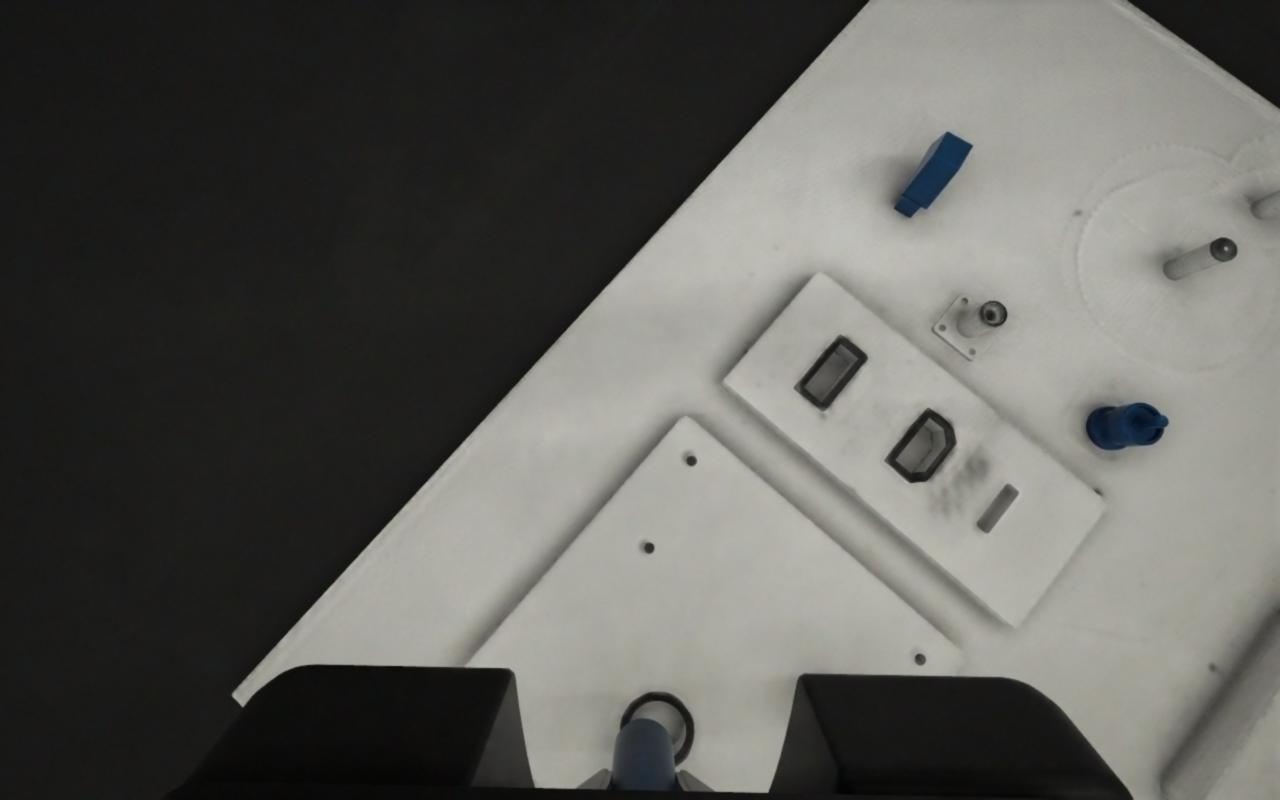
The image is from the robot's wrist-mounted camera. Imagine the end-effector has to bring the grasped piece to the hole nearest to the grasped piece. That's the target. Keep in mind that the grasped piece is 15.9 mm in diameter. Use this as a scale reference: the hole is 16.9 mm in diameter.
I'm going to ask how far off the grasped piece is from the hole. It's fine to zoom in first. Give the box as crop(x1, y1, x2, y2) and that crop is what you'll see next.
crop(560, 650, 710, 800)
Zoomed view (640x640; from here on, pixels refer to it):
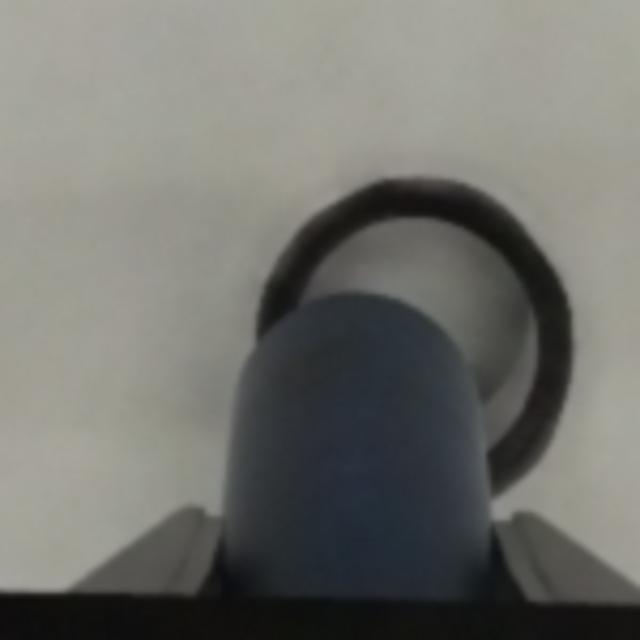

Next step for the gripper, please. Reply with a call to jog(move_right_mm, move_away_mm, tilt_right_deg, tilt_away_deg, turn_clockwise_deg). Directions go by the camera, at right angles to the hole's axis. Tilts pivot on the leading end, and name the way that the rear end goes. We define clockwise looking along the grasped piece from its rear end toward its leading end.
jog(4.1, 1.0, 1, -1, 0)

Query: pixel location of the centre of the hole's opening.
[414, 348]

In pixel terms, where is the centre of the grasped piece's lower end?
[356, 421]

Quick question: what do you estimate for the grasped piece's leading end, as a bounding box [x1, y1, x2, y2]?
[231, 289, 481, 555]

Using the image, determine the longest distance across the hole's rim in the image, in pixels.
263 px

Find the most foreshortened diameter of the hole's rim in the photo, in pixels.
246 px

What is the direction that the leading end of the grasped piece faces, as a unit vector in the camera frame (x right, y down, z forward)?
[0.00, 0.13, 0.99]

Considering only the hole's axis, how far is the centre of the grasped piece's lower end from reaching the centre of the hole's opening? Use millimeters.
13.9 mm

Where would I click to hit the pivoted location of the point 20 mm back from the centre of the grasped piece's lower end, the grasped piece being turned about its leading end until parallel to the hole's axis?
[359, 571]

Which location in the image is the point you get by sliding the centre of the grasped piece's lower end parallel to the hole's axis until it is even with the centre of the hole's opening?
[354, 337]

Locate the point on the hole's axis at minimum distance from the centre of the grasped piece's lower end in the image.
[421, 434]

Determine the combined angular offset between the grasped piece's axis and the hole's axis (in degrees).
1°
